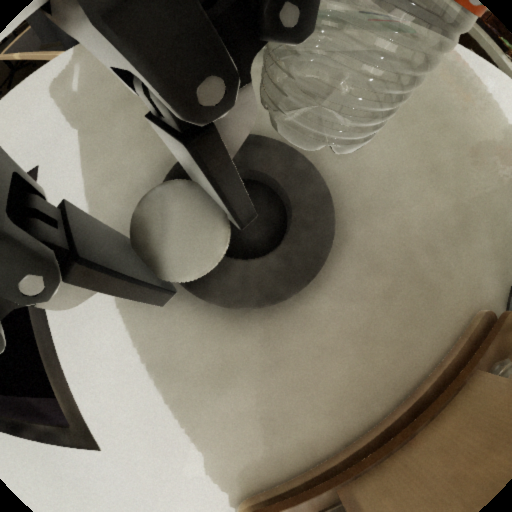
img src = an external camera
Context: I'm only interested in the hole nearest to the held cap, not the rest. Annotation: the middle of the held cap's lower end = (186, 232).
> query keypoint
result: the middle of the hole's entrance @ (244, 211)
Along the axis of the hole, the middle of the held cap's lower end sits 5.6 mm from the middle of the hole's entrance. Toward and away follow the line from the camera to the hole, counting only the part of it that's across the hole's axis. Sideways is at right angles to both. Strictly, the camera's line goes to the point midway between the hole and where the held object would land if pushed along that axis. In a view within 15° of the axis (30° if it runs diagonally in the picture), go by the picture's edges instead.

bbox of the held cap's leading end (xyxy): [144, 188, 230, 277]
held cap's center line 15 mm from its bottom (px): (175, 229)
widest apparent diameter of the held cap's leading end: 89 px
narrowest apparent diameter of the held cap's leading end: 85 px
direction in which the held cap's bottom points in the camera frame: [-0.10, -0.05, 0.99]
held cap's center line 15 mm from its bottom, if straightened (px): (174, 221)
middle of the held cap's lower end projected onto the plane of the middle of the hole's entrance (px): (189, 235)
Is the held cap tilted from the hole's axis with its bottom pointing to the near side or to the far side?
far side
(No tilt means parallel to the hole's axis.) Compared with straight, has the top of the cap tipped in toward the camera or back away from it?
It has tipped 9 degrees in toward the camera.
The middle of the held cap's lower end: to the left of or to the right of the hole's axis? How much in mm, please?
left, 21.9 mm
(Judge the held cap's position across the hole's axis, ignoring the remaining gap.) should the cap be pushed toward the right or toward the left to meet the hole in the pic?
toward the right
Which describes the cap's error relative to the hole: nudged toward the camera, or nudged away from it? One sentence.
It's nudged toward the camera.
